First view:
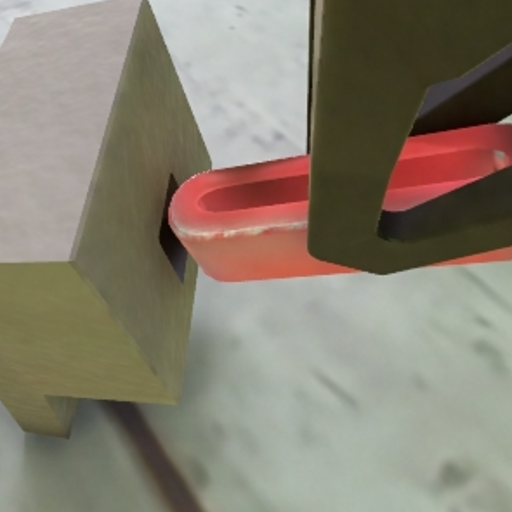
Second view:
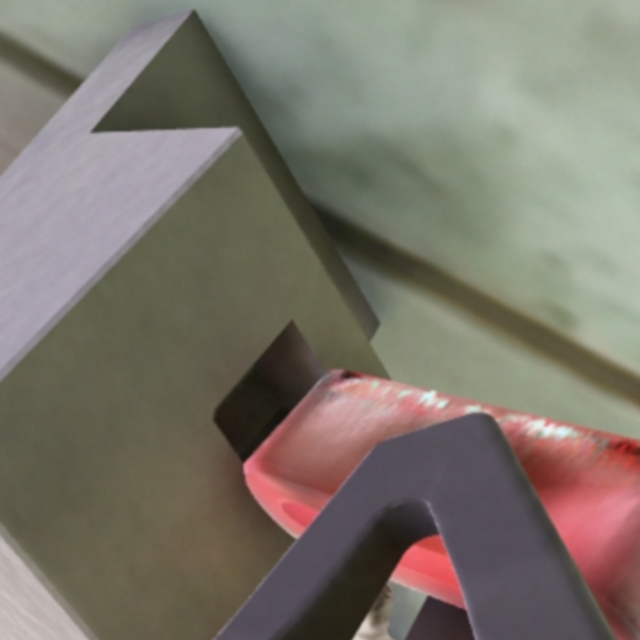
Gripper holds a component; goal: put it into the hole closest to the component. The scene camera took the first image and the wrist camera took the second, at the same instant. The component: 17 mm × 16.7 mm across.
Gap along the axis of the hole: 0.3 cm
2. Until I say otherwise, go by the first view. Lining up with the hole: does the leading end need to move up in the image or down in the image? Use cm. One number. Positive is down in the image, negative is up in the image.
0.0
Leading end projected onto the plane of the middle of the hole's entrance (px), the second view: (280, 449)
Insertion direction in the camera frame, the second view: [-0.74, -0.05, 0.67]
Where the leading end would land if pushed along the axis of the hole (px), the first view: (170, 230)
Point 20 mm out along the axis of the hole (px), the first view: (270, 224)
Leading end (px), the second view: (294, 452)
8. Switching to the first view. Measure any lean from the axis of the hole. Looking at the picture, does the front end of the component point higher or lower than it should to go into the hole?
lower
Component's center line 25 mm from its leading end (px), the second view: (423, 492)
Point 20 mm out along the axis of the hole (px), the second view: (396, 432)
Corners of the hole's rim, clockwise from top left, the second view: (292, 319), (354, 417), (278, 513), (209, 415)
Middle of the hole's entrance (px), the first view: (176, 227)
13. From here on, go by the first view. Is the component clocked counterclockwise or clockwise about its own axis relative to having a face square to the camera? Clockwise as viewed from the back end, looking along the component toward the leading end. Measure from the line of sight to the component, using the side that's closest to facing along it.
Clockwise
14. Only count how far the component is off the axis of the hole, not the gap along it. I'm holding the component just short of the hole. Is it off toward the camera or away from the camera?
It's off toward the camera.
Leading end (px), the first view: (182, 229)
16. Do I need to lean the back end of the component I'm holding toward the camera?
No.
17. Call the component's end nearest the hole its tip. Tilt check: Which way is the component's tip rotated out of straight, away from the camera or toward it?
The tip is rotated 5° away from the camera.
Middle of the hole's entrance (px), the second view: (285, 416)
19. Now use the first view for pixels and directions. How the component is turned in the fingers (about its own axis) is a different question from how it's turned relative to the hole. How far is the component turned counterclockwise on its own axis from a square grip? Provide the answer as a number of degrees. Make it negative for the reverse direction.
1
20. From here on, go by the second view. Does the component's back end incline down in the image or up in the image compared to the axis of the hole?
Down
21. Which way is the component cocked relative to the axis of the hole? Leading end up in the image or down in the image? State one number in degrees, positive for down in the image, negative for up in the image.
-5
